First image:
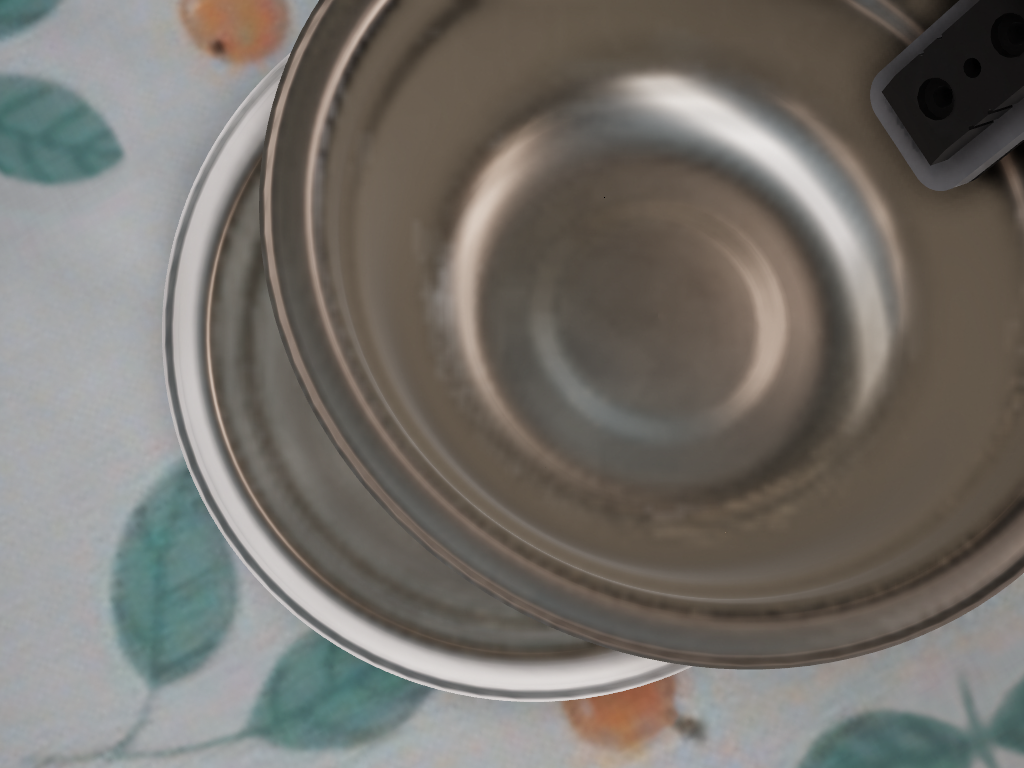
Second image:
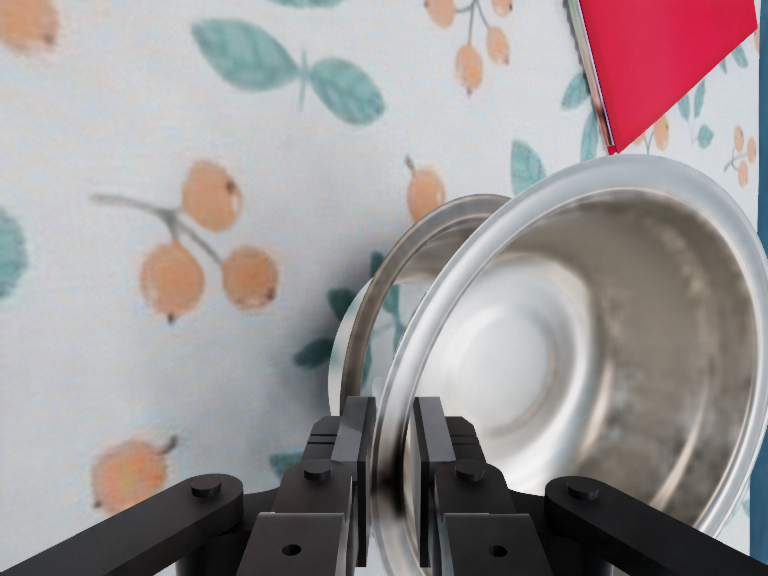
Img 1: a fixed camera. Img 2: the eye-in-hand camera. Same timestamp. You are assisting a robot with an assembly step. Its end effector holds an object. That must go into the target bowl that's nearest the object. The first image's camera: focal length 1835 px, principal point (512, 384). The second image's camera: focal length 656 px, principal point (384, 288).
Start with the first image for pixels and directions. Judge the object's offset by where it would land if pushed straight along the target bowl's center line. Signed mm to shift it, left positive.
20.6 mm
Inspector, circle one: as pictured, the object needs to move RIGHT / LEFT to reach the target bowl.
Left
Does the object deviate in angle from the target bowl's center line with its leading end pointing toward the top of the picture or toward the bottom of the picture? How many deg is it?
Down, 13 degrees
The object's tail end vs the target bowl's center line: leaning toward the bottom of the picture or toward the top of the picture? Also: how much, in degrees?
Up, 13 degrees
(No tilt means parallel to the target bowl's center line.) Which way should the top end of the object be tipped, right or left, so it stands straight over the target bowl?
It should be tipped left.
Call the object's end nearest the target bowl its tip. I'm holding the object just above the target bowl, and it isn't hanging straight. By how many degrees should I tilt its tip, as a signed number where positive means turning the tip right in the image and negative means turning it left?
9°
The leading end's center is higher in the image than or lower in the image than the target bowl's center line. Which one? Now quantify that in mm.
Lower, 0.9 mm
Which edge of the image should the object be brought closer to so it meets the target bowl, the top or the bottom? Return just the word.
top
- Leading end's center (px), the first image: (655, 318)
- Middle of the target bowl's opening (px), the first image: (533, 325)
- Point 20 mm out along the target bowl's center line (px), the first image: (533, 312)
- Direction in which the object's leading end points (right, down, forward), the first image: [-0.14, 0.31, 0.94]
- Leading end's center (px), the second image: (500, 371)
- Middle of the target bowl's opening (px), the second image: (490, 384)
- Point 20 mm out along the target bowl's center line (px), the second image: (538, 393)
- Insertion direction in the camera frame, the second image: [-0.66, -0.04, 0.75]
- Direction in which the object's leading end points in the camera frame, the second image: [-0.45, -0.19, 0.87]
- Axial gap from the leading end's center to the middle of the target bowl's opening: 19.1 mm
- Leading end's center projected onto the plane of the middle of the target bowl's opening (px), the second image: (455, 363)
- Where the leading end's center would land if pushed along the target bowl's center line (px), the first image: (649, 330)
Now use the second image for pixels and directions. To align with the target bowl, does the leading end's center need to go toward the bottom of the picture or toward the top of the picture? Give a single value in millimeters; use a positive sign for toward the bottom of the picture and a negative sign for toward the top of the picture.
4.8
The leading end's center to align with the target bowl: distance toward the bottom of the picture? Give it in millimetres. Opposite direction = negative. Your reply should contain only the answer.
4.8
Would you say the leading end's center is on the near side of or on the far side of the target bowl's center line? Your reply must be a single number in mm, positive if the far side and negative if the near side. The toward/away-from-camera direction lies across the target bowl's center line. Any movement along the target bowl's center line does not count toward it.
-20.0
